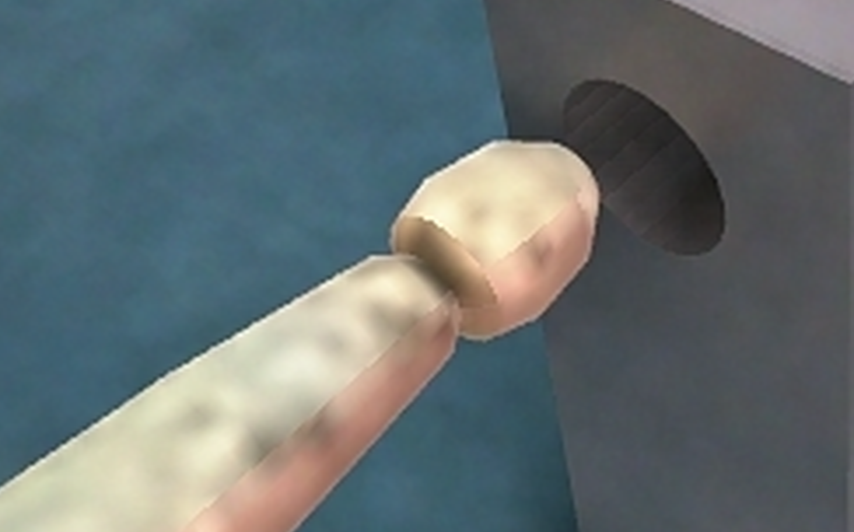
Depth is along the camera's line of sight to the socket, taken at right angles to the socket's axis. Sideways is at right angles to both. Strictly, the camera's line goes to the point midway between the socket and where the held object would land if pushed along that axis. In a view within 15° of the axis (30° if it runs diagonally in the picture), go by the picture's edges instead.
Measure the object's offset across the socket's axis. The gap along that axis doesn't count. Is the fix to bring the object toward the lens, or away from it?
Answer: Toward the lens, 5 mm.
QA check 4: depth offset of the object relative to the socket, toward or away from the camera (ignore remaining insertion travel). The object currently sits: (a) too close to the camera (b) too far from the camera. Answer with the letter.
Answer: b
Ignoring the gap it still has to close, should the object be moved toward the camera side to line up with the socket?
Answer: Yes
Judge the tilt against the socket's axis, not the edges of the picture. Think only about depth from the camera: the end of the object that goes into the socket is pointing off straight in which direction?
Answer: Away from the camera
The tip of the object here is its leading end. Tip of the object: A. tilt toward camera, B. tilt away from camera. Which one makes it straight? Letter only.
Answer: A
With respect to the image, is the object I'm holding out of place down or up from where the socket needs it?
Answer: up
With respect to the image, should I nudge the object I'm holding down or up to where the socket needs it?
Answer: down
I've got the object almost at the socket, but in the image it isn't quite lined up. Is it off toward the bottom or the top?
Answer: top
